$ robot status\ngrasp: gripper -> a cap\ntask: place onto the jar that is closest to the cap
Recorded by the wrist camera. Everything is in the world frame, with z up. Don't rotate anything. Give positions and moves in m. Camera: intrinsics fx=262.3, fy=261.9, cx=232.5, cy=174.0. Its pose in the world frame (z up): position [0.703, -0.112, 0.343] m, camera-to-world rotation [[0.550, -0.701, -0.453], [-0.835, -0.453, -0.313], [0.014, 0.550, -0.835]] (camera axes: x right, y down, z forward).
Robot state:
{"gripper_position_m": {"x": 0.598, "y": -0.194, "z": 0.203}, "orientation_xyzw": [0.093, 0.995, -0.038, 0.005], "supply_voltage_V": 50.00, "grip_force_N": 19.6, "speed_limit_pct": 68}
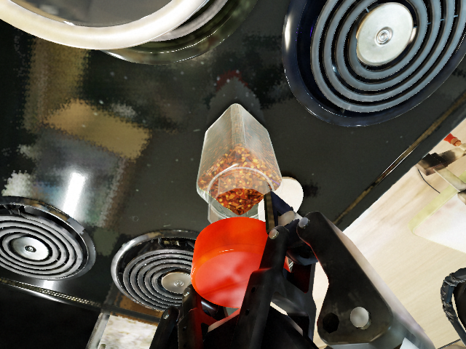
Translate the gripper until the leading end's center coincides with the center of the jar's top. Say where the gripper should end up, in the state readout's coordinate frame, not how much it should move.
{"x": 0.600, "y": -0.196, "z": 0.170}
